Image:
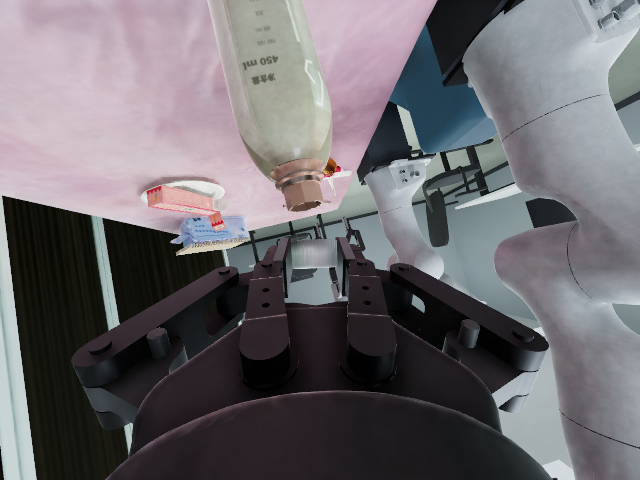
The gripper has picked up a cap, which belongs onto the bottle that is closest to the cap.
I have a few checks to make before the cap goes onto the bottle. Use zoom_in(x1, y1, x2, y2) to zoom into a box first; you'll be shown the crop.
zoom_in(260, 200, 360, 300)
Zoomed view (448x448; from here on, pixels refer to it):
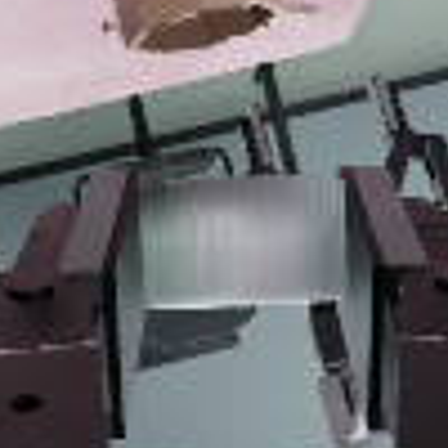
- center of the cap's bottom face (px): (242, 186)
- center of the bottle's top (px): (207, 30)
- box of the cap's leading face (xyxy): [140, 174, 345, 195]
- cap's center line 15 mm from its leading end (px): (247, 293)
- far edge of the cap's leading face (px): (244, 194)
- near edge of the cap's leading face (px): (239, 175)
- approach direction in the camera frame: [-0.24, -0.97, 0.09]
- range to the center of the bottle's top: 15.6 cm
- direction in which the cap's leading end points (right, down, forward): [-0.04, -0.99, 0.10]
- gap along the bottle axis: 22.7 mm
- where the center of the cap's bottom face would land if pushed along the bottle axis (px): (204, 31)
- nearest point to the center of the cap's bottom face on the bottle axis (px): (245, 185)
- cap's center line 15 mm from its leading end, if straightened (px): (268, 290)
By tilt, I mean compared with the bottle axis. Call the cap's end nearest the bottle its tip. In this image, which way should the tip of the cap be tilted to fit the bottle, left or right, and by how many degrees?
Left, 12 degrees
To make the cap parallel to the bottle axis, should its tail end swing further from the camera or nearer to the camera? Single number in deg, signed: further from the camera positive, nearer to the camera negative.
0
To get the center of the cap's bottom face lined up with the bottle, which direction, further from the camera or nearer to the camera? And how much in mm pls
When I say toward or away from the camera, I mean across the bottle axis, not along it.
Unclear from this view: somewhere between 7.0 mm nearer and 4.0 mm further. I'd look again from closer, or from another side.
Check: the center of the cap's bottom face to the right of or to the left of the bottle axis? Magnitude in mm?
left, 0.4 mm
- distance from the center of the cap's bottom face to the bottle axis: 0.5 mm
